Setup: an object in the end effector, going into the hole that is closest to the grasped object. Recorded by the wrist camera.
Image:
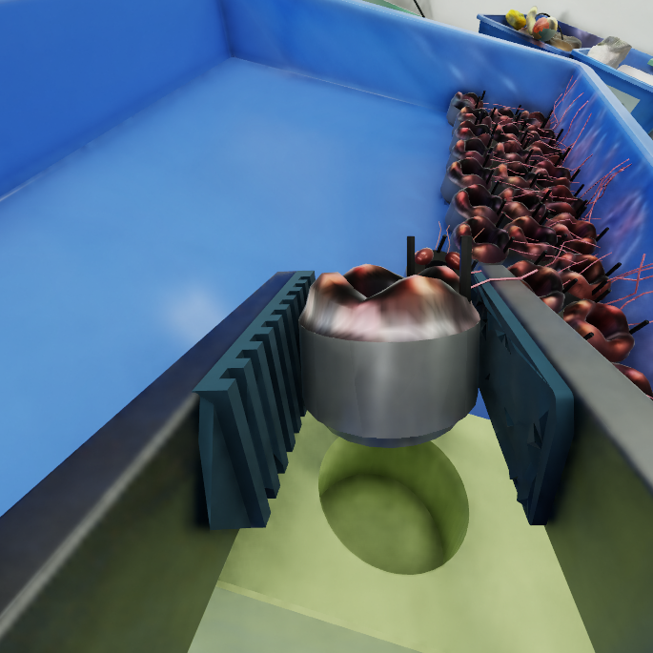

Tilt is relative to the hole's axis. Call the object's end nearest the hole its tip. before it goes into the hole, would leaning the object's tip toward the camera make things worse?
yes
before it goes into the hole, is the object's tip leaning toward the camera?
yes
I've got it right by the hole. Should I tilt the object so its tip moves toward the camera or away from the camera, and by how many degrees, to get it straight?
Tip away from the camera, 6°
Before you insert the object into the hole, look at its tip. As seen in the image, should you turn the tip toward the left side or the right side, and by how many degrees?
The left side, 17 degrees
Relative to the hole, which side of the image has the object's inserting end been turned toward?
Right
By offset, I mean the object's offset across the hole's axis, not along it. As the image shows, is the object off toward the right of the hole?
No
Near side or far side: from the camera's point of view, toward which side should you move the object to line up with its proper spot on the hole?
Far side
